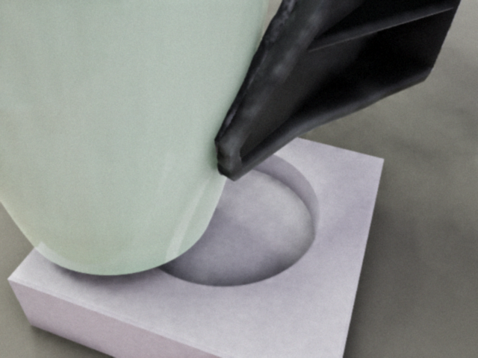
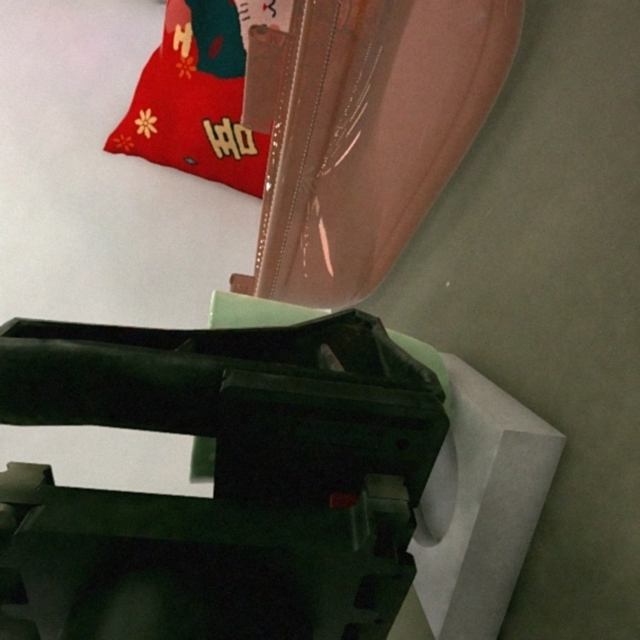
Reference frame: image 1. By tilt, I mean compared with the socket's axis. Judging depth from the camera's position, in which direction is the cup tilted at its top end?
Away from the camera's position
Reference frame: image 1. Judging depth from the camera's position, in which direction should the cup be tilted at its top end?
Toward the camera's position
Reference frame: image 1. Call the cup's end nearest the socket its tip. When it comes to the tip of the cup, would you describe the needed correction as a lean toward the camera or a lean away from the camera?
Away
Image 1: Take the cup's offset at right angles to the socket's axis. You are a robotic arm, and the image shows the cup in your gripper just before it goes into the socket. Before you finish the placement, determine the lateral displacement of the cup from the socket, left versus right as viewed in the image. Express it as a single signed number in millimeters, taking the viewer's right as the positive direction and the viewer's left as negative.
-31.5 mm
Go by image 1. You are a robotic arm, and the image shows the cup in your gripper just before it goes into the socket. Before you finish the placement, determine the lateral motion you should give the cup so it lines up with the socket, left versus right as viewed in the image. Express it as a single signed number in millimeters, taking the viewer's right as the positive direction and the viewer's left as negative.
+31.5 mm
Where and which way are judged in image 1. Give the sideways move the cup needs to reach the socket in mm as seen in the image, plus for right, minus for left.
+31.5 mm
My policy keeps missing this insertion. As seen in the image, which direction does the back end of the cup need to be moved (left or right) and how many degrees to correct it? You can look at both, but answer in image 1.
Left, 3 degrees
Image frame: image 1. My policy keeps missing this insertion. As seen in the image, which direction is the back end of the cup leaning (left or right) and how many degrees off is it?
Right, 3 degrees
